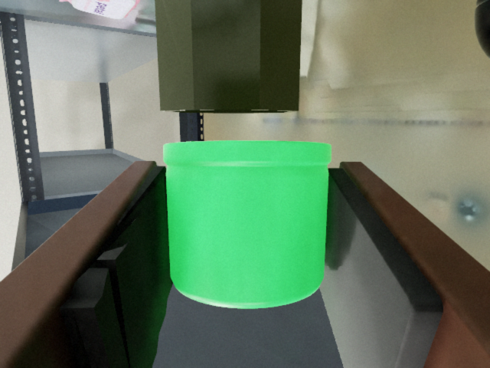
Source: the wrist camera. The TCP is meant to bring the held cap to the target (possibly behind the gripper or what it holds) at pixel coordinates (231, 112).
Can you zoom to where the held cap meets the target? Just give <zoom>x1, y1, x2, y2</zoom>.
<zoom>140, 80, 420, 360</zoom>
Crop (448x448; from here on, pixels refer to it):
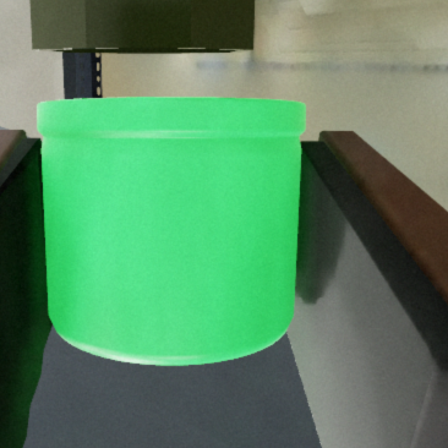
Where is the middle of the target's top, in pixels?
(145, 51)
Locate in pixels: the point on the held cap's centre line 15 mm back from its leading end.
(171, 232)
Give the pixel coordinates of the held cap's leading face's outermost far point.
(168, 109)
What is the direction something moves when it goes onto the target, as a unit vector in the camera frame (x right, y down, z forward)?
[0.00, -0.98, -0.20]
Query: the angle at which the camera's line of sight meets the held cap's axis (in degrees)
87
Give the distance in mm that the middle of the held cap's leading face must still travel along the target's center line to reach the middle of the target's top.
6 mm
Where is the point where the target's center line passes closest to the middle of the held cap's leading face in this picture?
(146, 104)
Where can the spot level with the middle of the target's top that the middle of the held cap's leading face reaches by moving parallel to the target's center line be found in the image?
(171, 51)
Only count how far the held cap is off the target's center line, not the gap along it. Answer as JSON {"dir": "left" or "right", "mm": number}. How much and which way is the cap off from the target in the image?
{"dir": "right", "mm": 3}
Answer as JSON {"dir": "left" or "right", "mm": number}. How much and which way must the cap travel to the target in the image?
{"dir": "left", "mm": 3}
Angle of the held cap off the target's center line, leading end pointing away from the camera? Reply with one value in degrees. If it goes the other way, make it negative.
7
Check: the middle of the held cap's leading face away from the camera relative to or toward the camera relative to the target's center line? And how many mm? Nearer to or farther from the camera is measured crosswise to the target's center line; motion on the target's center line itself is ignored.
Unclear from this view: probably between 5 mm toward and 14 mm away. I'd look again from closer, or from another side.
